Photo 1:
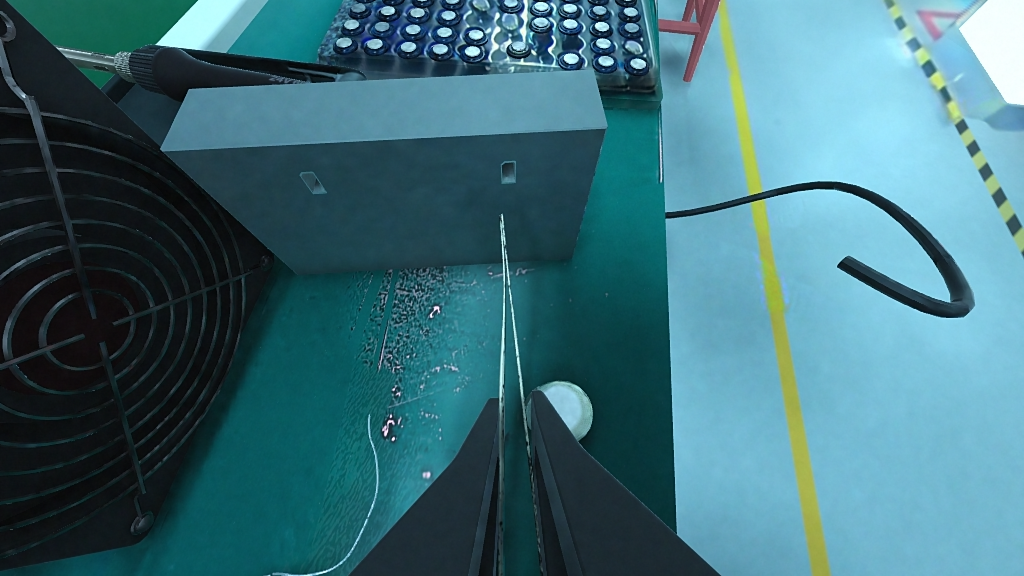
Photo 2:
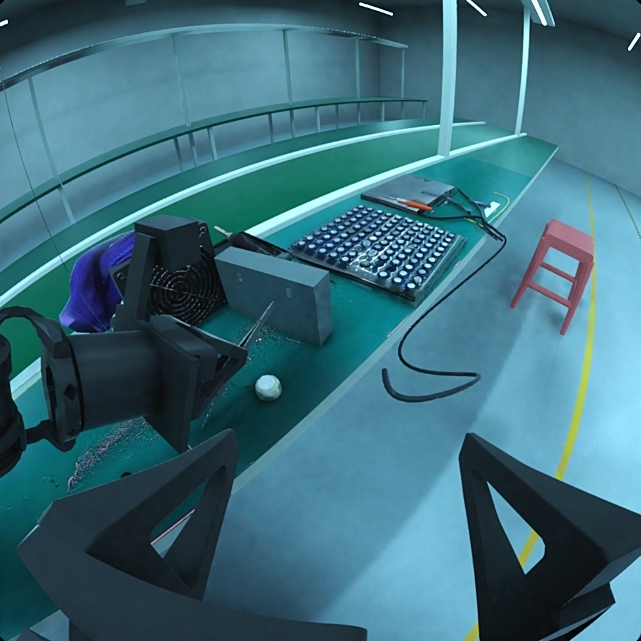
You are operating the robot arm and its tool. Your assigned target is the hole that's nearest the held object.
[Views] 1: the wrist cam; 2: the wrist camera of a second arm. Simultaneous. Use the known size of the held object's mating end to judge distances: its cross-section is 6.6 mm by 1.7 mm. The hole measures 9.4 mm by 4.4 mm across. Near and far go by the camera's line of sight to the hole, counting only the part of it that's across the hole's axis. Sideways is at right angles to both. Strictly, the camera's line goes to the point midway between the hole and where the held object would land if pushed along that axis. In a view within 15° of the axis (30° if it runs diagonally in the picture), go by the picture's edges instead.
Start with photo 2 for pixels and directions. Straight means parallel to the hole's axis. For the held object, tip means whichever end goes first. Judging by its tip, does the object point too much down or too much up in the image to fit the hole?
up
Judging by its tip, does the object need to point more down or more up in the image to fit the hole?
down
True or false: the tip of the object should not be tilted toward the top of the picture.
True
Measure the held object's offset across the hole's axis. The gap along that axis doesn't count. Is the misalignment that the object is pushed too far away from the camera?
Yes
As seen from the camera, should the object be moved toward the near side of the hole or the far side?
near
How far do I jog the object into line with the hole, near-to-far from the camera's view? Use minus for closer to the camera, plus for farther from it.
-2.0 mm
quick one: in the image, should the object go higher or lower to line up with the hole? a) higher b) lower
b
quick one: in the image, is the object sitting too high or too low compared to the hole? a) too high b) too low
a
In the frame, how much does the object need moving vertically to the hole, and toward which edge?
2.8 mm, toward the bottom edge
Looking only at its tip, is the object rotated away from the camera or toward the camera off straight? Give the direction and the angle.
Toward the camera, 12.6°
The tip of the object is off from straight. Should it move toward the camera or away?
away
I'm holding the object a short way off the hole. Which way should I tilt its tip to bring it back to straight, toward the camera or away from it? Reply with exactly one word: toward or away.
away
